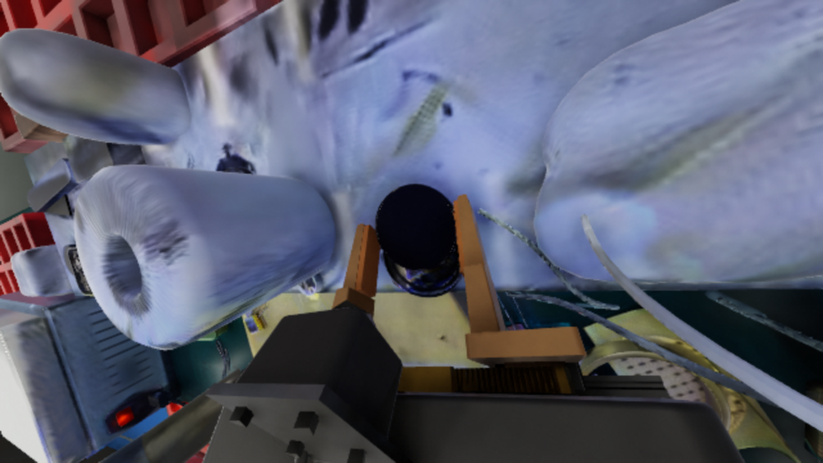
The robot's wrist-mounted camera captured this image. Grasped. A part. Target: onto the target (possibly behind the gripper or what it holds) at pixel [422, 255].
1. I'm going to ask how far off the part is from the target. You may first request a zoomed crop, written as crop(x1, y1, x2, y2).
crop(330, 120, 550, 340)
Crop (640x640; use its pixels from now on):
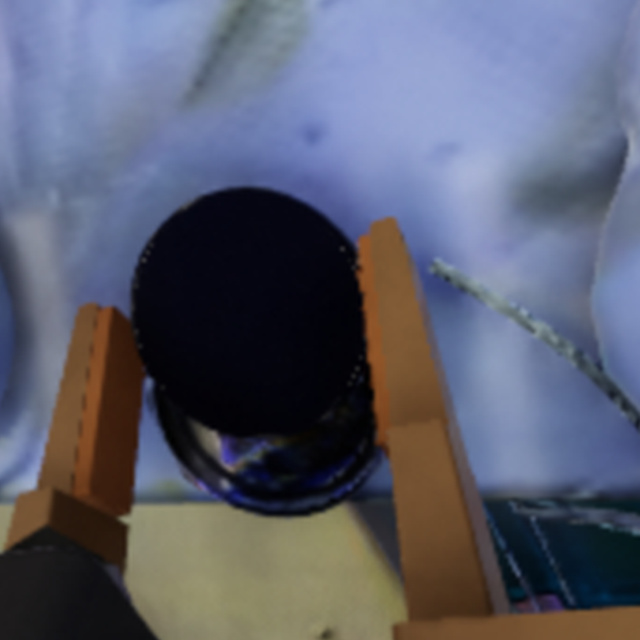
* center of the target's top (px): (267, 396)
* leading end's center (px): (249, 315)
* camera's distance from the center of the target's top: 13.4 cm
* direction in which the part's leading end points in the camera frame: [0.33, -0.20, 0.92]
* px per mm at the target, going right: 5.1
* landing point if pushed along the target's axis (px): (263, 308)
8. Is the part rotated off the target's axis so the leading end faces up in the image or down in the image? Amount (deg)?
1 degree up
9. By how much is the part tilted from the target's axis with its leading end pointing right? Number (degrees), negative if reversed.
-1
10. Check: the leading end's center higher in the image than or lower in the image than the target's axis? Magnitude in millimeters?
17 mm higher
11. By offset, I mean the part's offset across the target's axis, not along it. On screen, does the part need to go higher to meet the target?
No
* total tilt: 2 degrees
